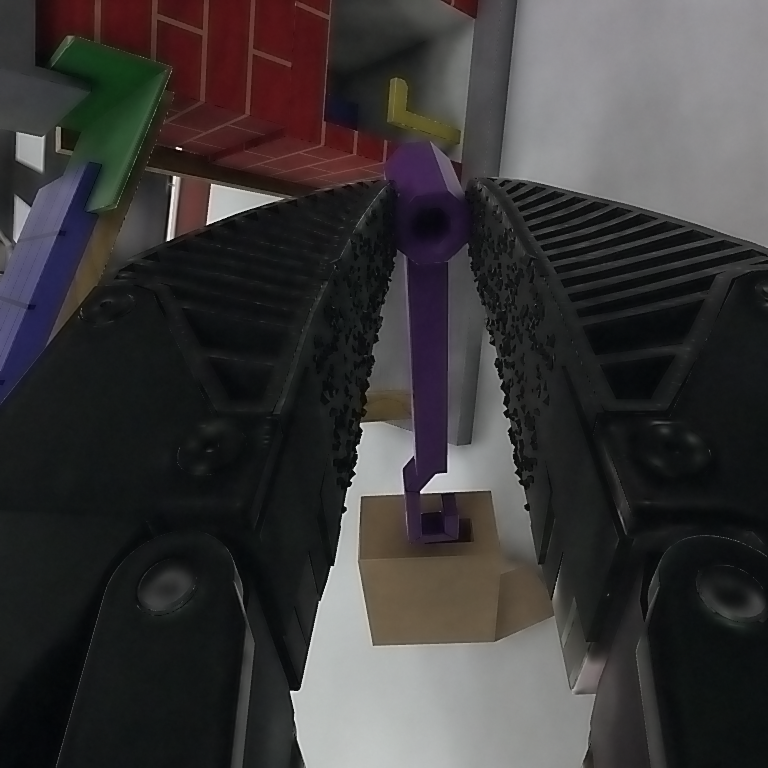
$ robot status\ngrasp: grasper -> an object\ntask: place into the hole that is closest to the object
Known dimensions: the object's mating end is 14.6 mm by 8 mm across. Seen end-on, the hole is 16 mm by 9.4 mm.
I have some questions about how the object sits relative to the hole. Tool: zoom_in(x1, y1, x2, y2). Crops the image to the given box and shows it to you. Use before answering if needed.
zoom_in(270, 350, 570, 650)
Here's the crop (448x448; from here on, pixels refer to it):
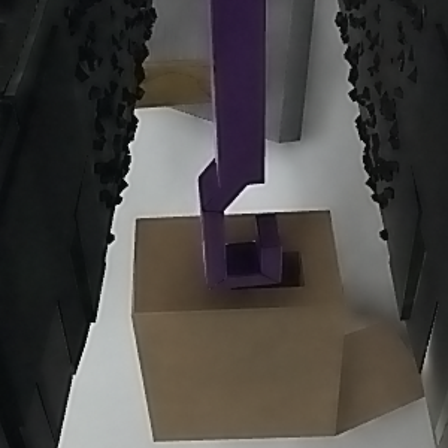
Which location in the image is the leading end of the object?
(241, 270)
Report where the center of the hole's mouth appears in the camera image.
(265, 270)
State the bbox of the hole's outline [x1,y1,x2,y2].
[228, 251, 305, 289]
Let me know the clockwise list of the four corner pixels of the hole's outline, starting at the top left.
(228, 254), (300, 251), (305, 286), (230, 289)
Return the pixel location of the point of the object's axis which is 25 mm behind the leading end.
(239, 188)
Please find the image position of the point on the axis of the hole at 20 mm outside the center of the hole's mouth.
(265, 209)
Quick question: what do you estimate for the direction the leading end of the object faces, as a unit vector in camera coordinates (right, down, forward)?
[0.07, 0.75, 0.66]
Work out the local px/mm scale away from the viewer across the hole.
3.8
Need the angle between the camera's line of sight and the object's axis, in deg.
34.9
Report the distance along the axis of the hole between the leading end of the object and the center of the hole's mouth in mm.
14.0 mm
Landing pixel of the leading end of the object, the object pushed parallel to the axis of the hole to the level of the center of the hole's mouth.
(243, 311)
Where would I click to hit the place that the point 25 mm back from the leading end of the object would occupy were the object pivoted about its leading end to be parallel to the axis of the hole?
(238, 186)
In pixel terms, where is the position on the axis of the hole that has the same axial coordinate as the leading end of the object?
(265, 228)
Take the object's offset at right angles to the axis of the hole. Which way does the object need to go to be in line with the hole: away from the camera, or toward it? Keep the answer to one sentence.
It needs to go away from the camera.
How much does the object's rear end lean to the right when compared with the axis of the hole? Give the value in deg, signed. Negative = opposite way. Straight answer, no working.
0.5
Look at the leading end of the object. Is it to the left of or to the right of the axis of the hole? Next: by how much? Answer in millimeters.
5.0 mm left
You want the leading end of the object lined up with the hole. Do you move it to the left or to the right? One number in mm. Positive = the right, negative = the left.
5.0
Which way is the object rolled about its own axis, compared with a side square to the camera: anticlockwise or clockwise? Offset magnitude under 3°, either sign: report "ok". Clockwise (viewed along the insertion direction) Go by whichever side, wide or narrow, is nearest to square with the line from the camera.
Anticlockwise
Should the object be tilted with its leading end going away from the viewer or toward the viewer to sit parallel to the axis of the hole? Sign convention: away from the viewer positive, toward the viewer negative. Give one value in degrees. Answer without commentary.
-1.5
